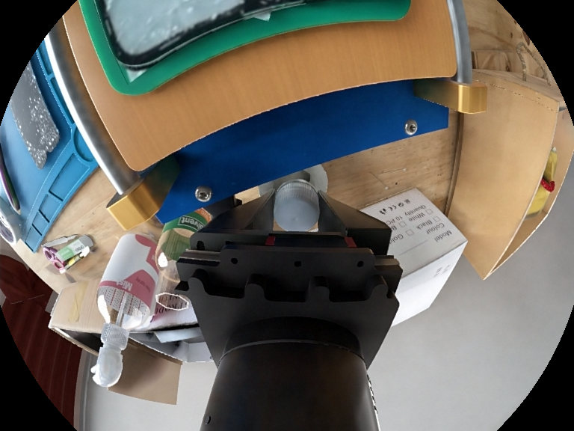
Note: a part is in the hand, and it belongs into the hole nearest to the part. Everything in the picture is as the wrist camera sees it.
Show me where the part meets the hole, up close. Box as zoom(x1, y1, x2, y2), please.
zoom(250, 140, 350, 240)
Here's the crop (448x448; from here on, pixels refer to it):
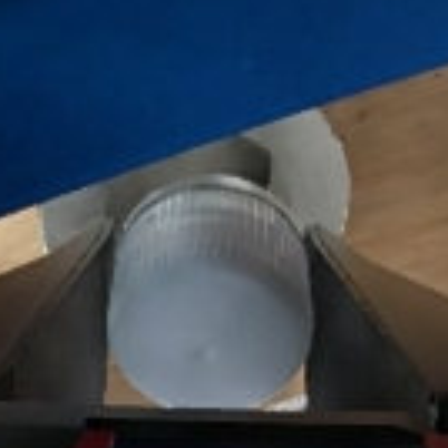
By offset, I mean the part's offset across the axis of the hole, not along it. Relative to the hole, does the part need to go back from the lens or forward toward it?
Forward toward the lens, 3 mm.
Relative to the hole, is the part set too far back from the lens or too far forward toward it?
Too far back from the lens, 3 mm.
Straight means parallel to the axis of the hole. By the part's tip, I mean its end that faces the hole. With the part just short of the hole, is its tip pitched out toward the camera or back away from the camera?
Back away from the camera
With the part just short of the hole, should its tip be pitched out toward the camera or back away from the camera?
Out toward the camera
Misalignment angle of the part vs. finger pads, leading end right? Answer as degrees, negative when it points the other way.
1
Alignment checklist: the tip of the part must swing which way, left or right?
left
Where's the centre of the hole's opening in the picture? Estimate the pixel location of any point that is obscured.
(199, 217)
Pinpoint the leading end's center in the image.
(212, 257)
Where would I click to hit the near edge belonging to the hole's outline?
(168, 137)
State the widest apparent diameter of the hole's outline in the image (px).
192 px
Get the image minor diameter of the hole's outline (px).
160 px
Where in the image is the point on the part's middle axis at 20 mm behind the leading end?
(210, 328)
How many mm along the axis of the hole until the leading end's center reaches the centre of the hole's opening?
9 mm
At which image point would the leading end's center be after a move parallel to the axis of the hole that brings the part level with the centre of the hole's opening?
(202, 230)
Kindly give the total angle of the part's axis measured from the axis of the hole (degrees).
13 degrees
